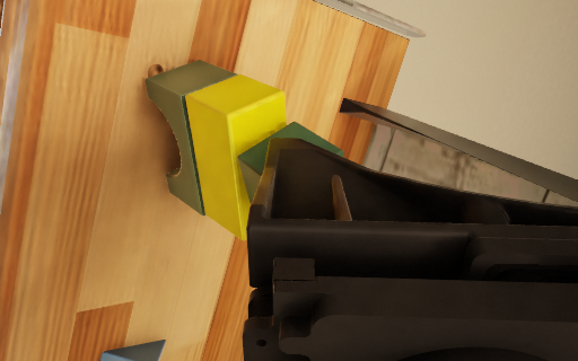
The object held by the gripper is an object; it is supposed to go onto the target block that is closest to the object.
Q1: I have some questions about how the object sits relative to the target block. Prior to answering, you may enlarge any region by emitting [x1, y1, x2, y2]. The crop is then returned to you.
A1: [90, 0, 420, 330]
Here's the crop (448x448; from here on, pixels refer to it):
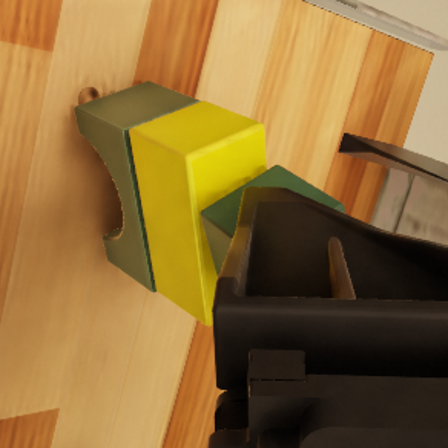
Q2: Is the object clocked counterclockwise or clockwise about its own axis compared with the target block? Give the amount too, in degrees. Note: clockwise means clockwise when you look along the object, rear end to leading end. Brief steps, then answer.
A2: Across its leading end, its midline runs from x=207, y=248 to x=283, y=199
Matched to the target block, that would run from x=206, y=241 to x=284, y=206
So it's rolled about 10° counterclockwise
So: Counterclockwise, 10 deg
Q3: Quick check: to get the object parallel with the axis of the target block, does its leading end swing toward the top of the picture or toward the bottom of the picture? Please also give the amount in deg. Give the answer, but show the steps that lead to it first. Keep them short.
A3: Leading end at x=246, y=223
10 mm back along its center line: x=267, y=238
If it were straight, that would be at x=269, y=235
The difference has a component of 3.5 px toward the bottom of the picture
At about 3.44 px/mm, that's 3.5 / 3.44 = 1.0 mm
Its rear end leans asin(1.0 / 10) = 6° that way, so its leading end points toward the top of the picture
So: Down, 6 deg
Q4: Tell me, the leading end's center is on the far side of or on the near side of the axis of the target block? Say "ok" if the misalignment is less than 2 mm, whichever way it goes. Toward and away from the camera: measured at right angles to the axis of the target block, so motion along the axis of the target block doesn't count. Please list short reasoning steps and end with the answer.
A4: Leading end at x=246, y=223, target block at x=236, y=230
Gap along the axis ≈ 2.0 mm
Pushed straight on, it lands at x=242, y=221
Its miss has a component of 0.8 px to the far side
Scale that way ≈ 2.21 px/mm
Offset = 0.8 / 2.21 = 0.4 mm
So: ok
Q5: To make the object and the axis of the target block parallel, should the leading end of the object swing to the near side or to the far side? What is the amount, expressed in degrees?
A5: Near side, 1 deg
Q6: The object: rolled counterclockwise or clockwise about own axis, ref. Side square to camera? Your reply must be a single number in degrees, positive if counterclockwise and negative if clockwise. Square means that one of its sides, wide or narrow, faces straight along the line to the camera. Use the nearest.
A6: -30
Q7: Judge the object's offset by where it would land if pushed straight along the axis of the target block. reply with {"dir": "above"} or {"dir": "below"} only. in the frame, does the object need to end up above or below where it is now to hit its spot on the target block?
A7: {"dir": "below"}
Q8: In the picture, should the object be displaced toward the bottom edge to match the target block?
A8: Yes
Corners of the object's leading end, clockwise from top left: x=197, y=210, x=277, y=161, x=289, y=234, x=217, y=282
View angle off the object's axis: 48 deg
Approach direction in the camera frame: [-0.69, -0.38, 0.62]
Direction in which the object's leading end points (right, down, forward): [-0.63, -0.46, 0.63]
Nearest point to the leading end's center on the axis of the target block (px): x=240, y=232
